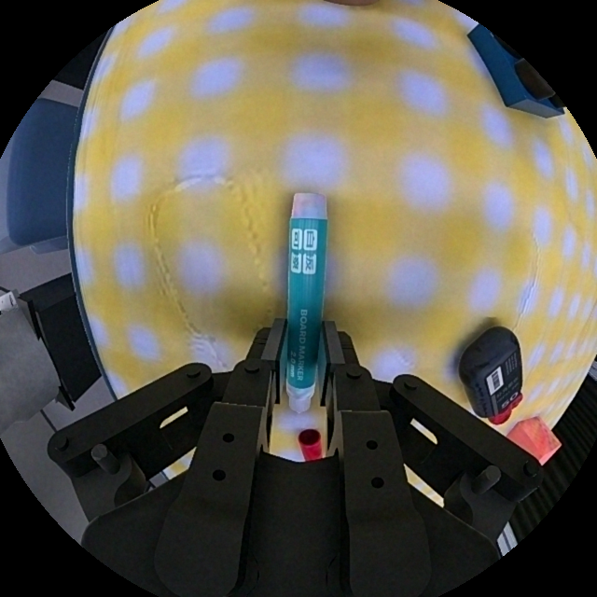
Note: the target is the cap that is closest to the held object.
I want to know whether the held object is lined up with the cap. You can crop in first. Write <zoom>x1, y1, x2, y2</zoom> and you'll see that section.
<zoom>240, 330, 370, 460</zoom>
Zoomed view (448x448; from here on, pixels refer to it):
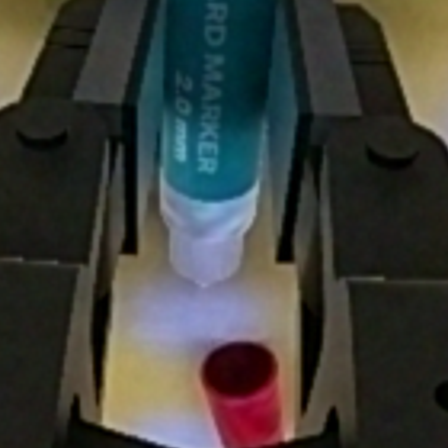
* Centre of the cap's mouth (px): (238, 369)
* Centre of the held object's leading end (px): (203, 283)
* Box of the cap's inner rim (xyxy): [205, 344, 271, 395]
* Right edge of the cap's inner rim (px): (271, 361)
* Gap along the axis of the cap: 31.6 mm
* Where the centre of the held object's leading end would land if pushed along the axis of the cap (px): (226, 380)
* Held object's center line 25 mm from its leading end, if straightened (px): (180, 181)

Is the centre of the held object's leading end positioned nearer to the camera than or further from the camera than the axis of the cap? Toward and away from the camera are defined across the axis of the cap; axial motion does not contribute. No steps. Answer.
Nearer

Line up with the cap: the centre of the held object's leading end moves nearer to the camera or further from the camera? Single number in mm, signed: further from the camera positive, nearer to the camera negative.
2.2

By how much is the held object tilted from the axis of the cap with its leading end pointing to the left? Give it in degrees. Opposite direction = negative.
10
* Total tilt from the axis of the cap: 11 degrees
